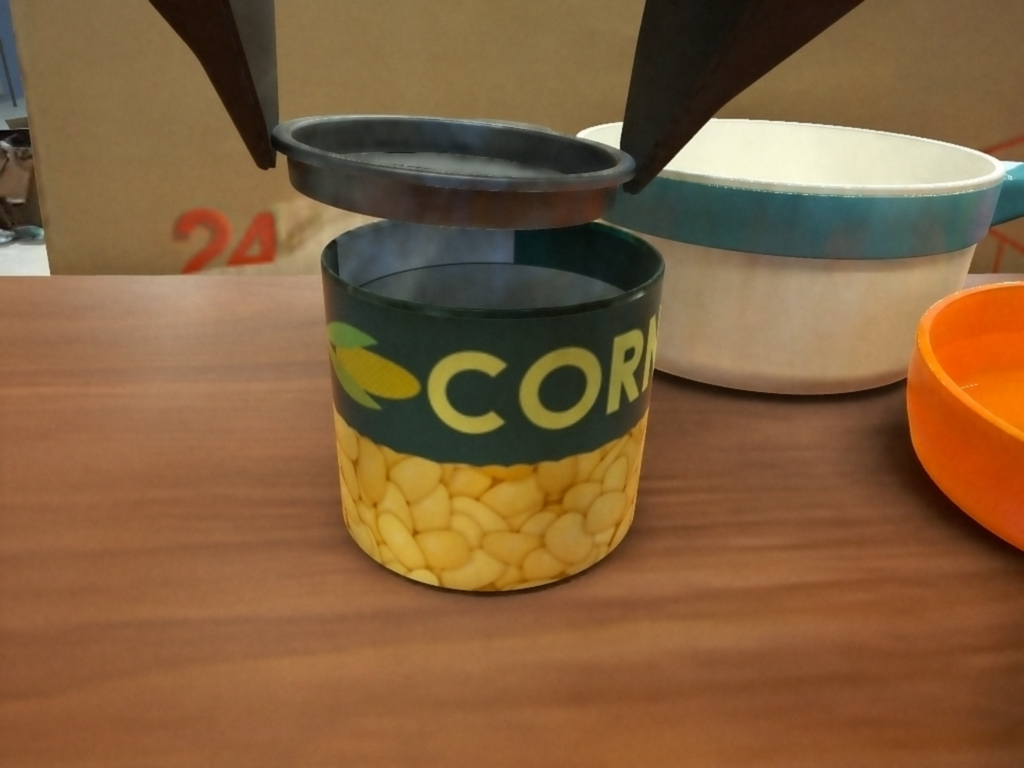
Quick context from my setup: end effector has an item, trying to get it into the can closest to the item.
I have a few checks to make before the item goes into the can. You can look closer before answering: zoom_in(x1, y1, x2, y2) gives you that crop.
zoom_in(150, 0, 780, 630)
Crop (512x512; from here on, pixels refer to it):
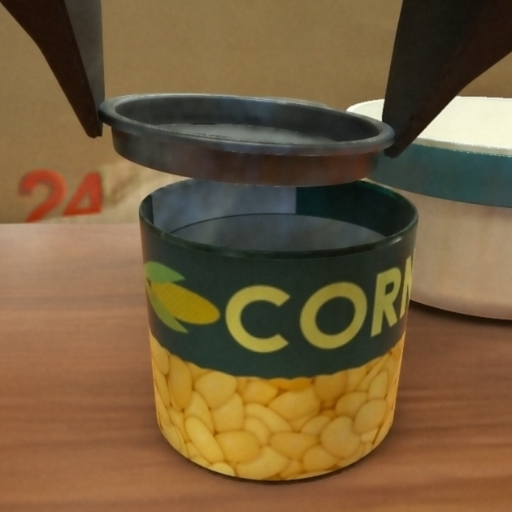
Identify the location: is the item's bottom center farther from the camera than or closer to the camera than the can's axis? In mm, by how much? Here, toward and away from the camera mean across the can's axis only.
5 mm farther
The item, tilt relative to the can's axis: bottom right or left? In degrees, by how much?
4 degrees left
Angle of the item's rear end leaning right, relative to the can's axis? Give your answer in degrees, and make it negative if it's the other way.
+4
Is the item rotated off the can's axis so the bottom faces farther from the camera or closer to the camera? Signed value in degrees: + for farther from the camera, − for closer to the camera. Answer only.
-1
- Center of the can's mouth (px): (279, 203)
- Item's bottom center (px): (248, 152)
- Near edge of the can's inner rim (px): (283, 251)
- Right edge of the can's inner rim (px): (413, 205)
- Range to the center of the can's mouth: 14.5 cm
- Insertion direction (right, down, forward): [-0.02, 0.90, 0.44]
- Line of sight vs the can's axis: 74 degrees
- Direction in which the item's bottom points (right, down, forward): [-0.09, 0.90, 0.43]
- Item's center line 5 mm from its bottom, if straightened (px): (248, 130)
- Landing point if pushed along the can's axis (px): (248, 197)
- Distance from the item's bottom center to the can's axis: 9 mm
